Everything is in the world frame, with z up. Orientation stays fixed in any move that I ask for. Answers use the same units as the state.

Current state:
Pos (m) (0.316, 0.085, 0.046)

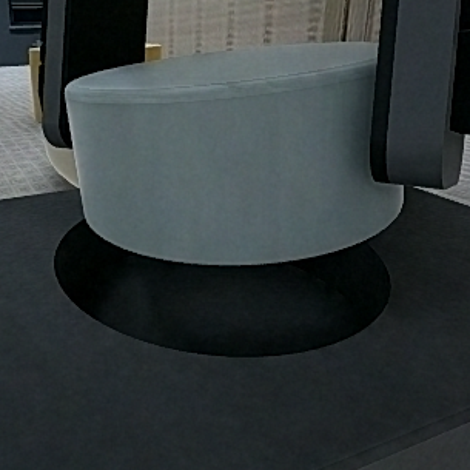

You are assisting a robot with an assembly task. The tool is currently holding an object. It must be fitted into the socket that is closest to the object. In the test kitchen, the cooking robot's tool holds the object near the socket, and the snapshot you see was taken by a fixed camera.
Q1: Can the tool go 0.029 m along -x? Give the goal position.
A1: (0.287, 0.085, 0.046)
